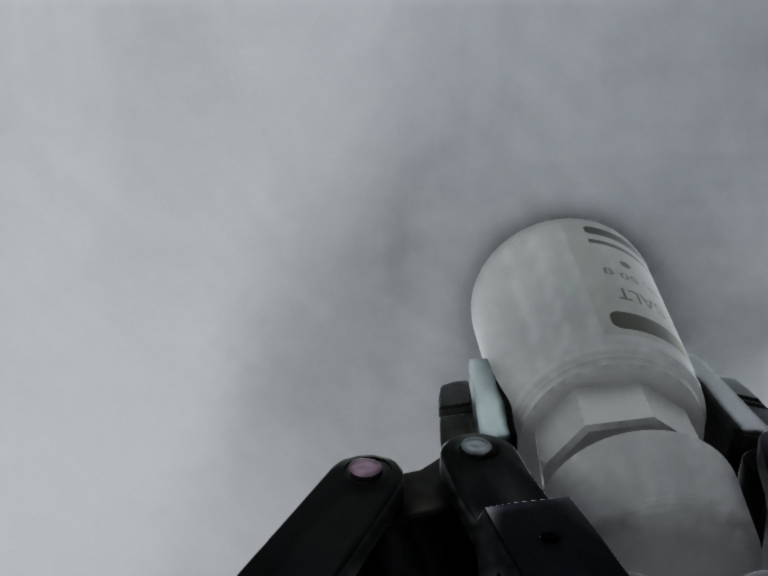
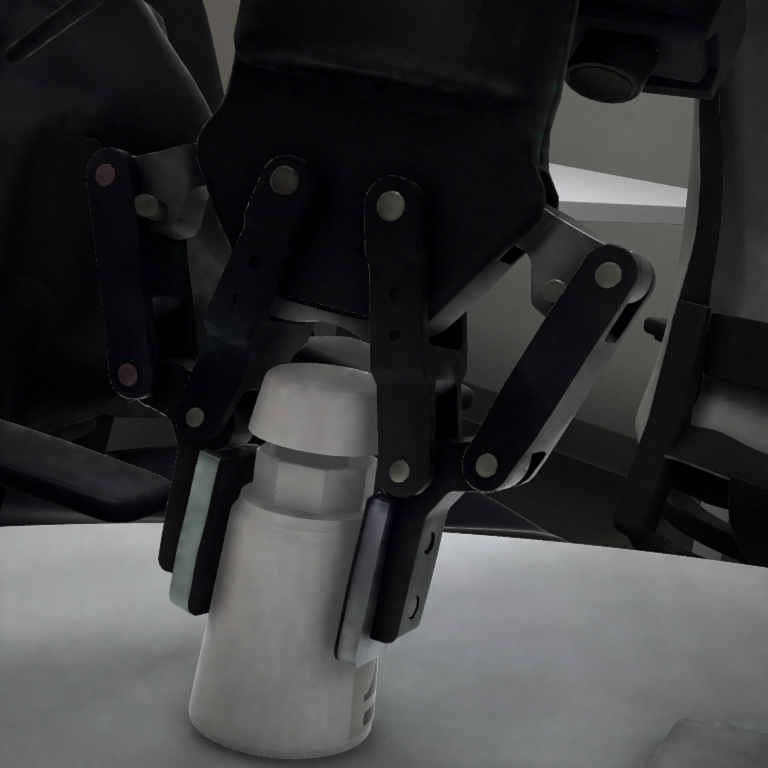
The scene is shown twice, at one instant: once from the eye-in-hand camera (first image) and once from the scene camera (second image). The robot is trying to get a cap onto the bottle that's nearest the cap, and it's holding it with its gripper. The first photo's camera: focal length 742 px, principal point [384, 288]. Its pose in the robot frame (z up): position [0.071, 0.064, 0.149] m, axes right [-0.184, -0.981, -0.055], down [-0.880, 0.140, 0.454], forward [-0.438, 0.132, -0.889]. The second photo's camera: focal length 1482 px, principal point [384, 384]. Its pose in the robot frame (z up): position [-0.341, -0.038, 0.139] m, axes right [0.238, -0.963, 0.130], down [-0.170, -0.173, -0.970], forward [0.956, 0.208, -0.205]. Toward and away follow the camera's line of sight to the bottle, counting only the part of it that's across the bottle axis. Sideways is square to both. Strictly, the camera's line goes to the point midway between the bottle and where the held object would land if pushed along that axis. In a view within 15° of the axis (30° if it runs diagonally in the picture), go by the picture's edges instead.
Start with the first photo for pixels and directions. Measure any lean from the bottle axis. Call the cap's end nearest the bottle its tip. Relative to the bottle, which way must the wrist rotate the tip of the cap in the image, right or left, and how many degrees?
Right, 2 degrees
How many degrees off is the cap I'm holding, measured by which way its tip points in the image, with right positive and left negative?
-2°
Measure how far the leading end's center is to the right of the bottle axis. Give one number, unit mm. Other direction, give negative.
0.3
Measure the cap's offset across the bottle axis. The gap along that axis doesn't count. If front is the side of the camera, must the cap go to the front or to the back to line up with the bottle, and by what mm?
To the front, 2.4 mm.
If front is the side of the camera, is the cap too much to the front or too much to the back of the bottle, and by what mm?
Too much to the back, 2.4 mm.
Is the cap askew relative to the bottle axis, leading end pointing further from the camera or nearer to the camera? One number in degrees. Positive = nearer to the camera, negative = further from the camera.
-1
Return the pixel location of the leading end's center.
[636, 514]
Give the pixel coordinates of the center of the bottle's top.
[624, 483]
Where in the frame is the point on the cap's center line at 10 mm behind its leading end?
[654, 561]
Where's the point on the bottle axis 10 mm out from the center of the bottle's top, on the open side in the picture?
[639, 527]
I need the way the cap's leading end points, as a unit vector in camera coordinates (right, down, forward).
[0.03, -0.44, 0.90]
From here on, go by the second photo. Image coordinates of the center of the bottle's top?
[318, 453]
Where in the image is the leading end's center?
[320, 436]
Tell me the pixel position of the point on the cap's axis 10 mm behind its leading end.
[327, 393]
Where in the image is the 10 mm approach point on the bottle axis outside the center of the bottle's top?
[323, 411]
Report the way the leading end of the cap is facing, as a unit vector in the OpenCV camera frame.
[-0.16, 0.97, 0.20]
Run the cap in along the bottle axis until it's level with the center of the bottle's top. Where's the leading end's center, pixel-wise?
[318, 456]
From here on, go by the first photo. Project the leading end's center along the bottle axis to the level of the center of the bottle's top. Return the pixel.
[629, 493]
